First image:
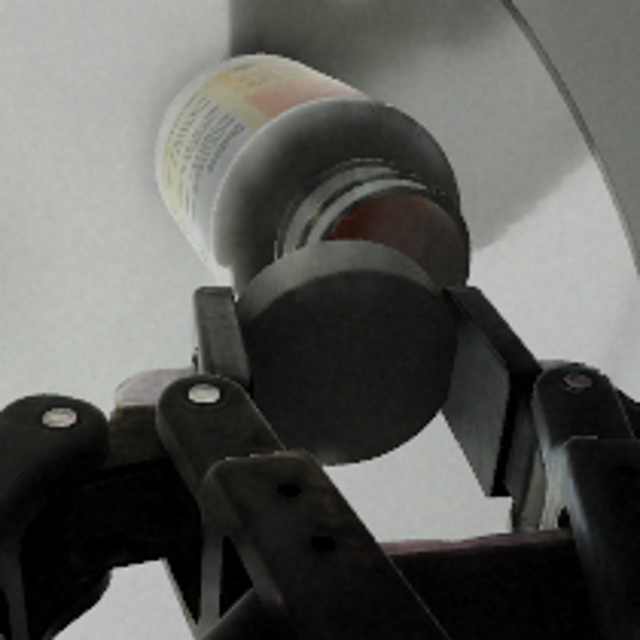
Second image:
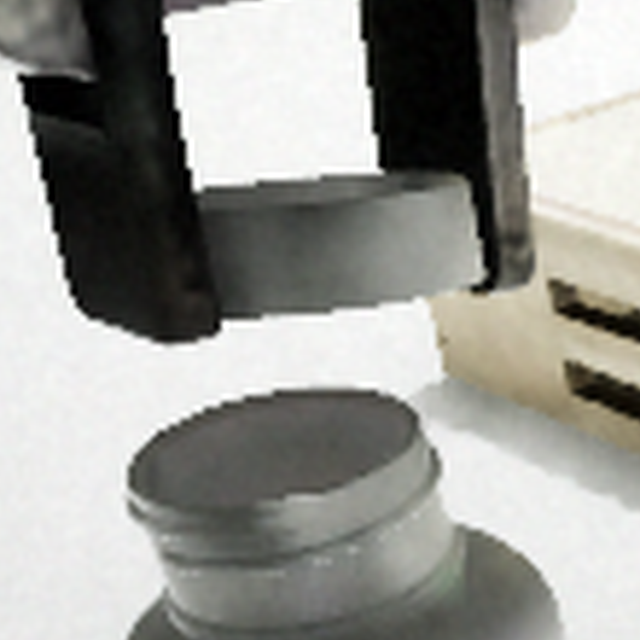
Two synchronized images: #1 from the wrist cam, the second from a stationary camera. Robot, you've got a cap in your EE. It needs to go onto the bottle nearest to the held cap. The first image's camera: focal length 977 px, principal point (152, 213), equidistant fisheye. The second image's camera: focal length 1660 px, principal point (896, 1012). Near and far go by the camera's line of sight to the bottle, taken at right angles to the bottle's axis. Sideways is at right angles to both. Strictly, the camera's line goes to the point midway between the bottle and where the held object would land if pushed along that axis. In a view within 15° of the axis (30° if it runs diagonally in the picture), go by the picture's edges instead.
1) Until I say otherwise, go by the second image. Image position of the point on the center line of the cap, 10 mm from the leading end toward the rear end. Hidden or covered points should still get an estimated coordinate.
(296, 200)

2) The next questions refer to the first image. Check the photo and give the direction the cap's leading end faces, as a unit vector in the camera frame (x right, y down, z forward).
[-0.02, -0.41, 0.91]

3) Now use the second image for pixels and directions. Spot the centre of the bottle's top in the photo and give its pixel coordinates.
(274, 443)

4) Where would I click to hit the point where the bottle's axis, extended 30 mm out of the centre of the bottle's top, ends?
(185, 174)

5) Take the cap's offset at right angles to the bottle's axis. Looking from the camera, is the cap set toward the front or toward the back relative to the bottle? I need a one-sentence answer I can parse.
It is set toward the back.

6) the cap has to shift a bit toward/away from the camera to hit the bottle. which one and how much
toward, 13.7 mm

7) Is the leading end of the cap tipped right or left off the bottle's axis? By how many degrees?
left, 5°

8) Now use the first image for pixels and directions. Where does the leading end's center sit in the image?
(335, 341)

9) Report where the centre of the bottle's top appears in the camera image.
(392, 274)

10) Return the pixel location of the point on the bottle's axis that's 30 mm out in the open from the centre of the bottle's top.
(462, 337)

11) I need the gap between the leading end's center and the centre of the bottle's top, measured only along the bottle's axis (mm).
11.7 mm

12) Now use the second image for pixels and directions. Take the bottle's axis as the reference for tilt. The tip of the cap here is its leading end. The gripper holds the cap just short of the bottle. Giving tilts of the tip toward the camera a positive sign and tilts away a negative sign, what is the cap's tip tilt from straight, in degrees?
+10°

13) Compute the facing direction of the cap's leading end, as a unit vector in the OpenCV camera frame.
[0.05, 0.85, 0.53]

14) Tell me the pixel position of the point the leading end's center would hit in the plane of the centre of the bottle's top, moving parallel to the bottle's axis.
(344, 385)

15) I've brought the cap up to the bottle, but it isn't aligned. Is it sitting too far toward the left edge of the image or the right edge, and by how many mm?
The right edge, 10.1 mm

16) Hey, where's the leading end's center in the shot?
(316, 290)

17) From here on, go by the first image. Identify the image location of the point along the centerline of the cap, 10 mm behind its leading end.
(346, 371)

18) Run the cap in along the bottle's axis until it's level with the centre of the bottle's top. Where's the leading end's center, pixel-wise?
(314, 316)

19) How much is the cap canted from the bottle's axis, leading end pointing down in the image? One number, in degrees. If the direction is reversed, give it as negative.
-11
